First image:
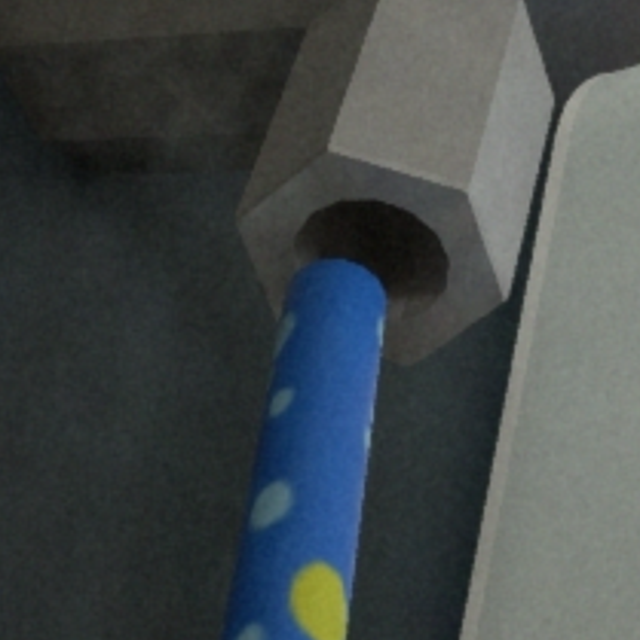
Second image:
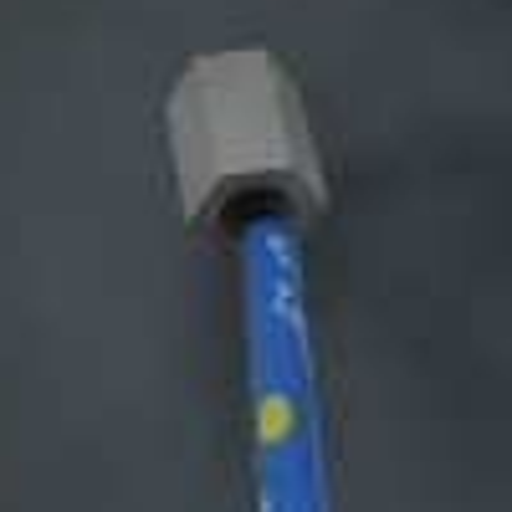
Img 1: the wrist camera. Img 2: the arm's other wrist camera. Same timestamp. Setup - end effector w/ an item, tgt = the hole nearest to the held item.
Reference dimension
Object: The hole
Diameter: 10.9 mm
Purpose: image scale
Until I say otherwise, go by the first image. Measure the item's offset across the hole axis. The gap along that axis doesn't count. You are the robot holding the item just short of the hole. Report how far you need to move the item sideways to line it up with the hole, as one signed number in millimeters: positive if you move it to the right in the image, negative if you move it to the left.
+1 mm

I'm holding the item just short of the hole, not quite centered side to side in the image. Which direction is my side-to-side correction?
Rightward.

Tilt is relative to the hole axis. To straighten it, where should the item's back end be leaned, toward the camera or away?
It should be leaned away from the camera.

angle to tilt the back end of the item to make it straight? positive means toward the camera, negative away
-8°

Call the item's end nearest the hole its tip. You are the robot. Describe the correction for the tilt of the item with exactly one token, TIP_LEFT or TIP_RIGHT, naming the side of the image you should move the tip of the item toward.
TIP_RIGHT

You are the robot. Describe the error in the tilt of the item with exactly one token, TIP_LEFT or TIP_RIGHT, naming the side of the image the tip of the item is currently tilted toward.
TIP_LEFT

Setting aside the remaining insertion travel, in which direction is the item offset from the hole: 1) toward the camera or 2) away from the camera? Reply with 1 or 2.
2

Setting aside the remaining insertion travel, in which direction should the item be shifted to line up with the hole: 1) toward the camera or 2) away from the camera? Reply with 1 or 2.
1
